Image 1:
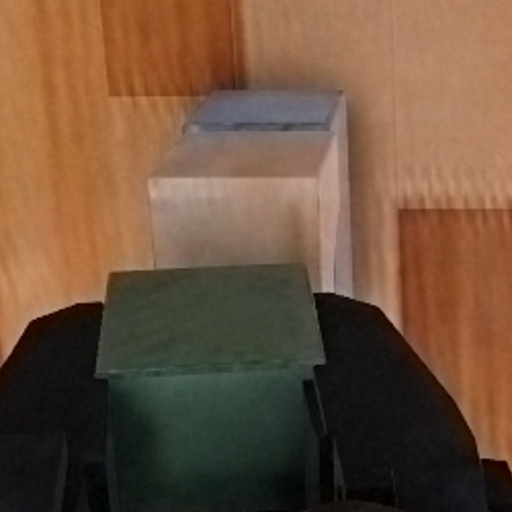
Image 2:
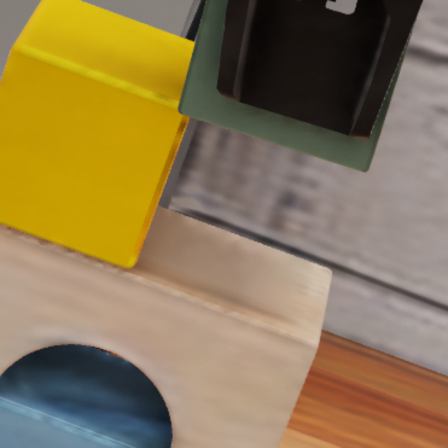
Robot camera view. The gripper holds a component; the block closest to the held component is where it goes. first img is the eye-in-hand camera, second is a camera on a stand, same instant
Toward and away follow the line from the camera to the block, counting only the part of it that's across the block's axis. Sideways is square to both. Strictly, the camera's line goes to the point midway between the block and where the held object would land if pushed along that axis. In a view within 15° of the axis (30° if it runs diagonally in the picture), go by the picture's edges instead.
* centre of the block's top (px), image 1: (235, 265)
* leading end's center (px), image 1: (212, 357)
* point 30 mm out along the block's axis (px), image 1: (196, 339)
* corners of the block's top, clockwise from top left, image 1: (143, 177), (317, 176), (325, 352), (158, 350)
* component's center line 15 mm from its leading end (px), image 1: (213, 412)
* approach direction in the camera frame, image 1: [0.14, -0.28, 0.95]
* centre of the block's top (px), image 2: (236, 270)
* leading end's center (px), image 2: (289, 97)
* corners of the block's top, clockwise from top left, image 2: (157, 202), (335, 269), (321, 344), (128, 271)
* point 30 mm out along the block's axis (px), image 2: (300, 105)
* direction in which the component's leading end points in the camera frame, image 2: [-0.25, 0.81, 0.53]
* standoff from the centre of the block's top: 31.4 mm
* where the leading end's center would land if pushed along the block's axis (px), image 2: (221, 271)
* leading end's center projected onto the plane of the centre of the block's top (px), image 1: (250, 277)
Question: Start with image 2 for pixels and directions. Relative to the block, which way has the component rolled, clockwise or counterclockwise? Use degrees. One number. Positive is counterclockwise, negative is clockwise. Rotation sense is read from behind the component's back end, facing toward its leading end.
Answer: -2
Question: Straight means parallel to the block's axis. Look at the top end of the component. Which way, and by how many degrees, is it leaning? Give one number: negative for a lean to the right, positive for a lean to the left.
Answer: +4°
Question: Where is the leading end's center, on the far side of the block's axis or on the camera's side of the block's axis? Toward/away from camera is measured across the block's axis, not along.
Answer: camera's side
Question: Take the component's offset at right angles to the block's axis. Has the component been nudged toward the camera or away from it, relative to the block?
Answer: Toward it
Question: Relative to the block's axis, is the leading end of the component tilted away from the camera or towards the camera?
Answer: away
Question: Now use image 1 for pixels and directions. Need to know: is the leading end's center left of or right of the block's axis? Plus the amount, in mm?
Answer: 3.2 mm right
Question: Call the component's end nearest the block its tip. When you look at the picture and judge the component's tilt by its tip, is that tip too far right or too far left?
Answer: The tip is too far left.
